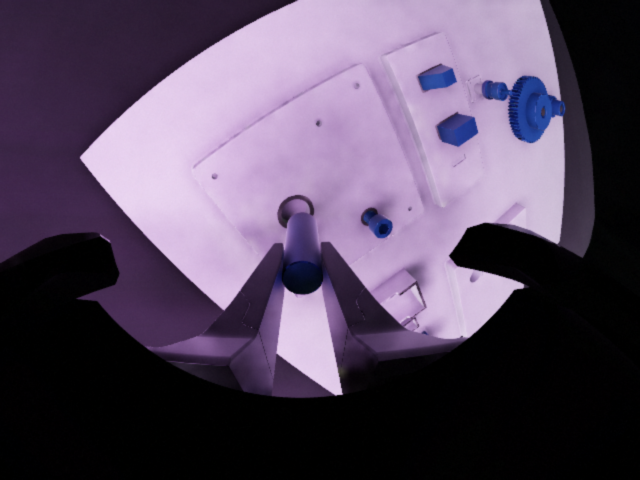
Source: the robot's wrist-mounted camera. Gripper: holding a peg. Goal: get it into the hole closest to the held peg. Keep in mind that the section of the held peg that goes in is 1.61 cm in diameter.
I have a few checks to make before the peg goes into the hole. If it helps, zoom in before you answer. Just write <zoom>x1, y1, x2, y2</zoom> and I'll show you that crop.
<zoom>230, 170, 370, 310</zoom>
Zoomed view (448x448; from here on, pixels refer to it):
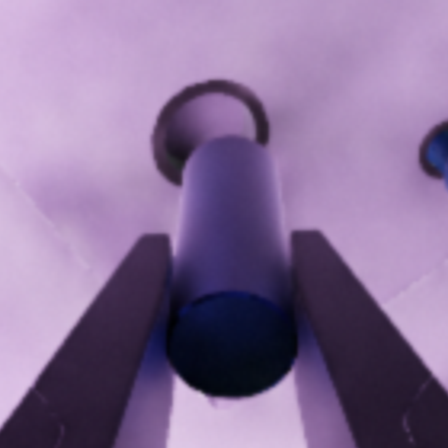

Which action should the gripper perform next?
Swing the peg's tail end 15 degrees to the right, pivoting on its leading end. Shift the peg 1.6 mm toward the top of the picture. Then guide it straight in.
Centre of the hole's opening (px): (211, 138)
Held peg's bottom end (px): (231, 178)
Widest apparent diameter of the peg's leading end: 96 px
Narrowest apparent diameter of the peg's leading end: 87 px
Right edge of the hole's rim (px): (256, 132)
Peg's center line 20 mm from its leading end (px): (231, 234)
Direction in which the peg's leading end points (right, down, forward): [-0.06, -0.46, 0.89]
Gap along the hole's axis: 14.1 mm
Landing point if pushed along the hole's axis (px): (210, 146)
